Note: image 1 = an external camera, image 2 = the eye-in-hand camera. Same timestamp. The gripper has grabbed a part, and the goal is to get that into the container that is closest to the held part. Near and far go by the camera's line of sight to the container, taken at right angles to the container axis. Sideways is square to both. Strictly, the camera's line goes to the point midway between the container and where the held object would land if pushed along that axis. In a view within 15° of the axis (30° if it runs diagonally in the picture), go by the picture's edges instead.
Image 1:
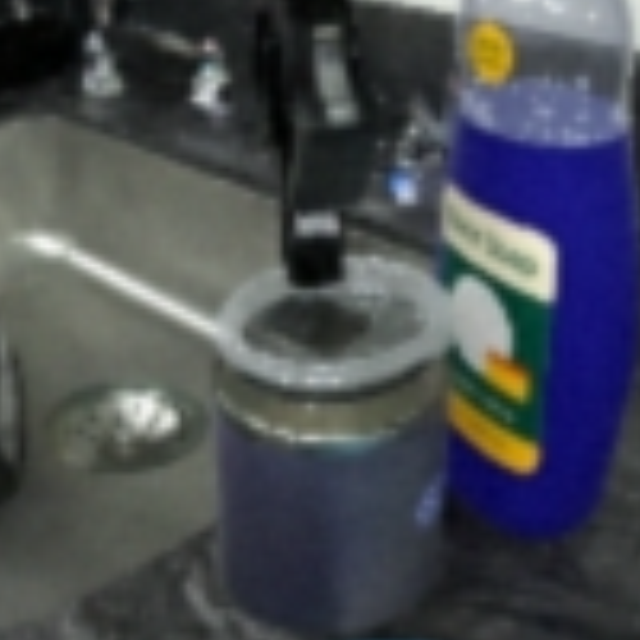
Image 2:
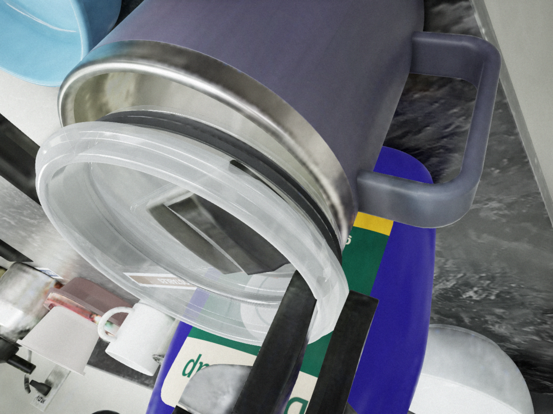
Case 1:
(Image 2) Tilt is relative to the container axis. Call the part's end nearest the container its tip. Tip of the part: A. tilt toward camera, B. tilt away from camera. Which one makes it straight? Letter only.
A

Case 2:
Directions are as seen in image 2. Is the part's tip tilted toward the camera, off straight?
No.

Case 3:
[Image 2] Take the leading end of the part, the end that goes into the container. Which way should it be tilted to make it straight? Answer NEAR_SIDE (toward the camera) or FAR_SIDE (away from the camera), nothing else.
NEAR_SIDE

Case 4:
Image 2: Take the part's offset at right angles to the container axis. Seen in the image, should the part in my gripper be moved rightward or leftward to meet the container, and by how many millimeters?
Leftward, 6.8 mm
